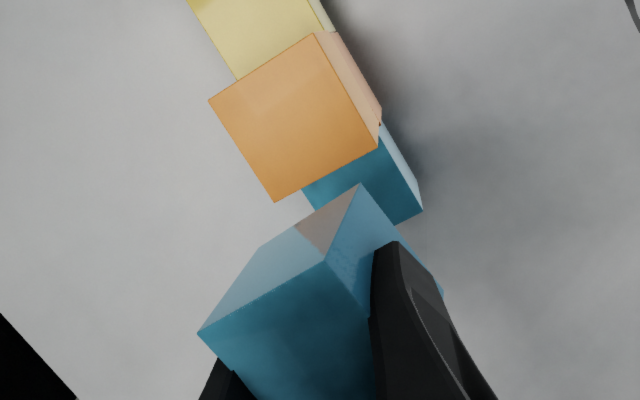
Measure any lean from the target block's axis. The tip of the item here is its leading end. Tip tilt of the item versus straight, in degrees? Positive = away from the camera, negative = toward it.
-5°
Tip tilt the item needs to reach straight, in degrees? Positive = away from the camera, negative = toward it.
+5°
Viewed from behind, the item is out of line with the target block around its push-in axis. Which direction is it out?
Counterclockwise
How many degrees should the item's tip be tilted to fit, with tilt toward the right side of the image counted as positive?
-7°
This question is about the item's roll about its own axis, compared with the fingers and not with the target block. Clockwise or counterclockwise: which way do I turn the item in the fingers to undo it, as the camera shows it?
clockwise
